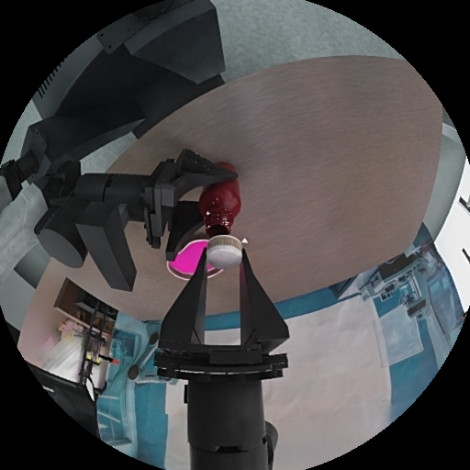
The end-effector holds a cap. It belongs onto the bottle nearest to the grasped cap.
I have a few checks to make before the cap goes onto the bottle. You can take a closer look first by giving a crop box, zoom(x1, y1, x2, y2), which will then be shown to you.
zoom(170, 190, 270, 290)
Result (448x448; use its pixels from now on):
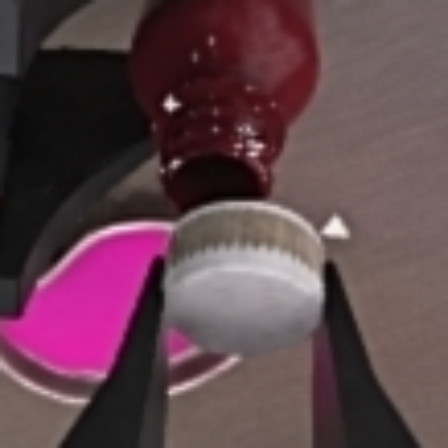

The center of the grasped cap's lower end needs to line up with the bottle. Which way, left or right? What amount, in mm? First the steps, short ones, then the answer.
Leading end at [243, 253], bottle at [214, 189]
Gap along the axis ≈ 28.5 mm
Pushed straight on, it lands at [246, 156]
Its miss has a component of 30.3 px right
Scale that way ≈ 4.46 px/mm
Offset = 30.3 / 4.46 = 6.8 mm
So: left, 6.8 mm

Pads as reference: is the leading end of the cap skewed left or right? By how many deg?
right, 1°

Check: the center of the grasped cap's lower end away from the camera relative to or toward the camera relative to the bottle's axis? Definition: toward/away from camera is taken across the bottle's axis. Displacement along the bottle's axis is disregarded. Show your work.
Leading end at [243, 253], bottle at [214, 189]
Gap along the axis ≈ 28.5 mm
Pushed straight on, it lands at [246, 156]
Its miss has a component of 34.7 px toward the camera
Scale that way ≈ 3.3 px/mm
Offset = 34.7 / 3.3 = 10.5 mm
So: toward

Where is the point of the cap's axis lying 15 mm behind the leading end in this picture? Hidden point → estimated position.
[241, 317]

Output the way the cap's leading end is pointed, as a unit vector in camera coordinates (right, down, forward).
[-0.01, -0.74, 0.68]
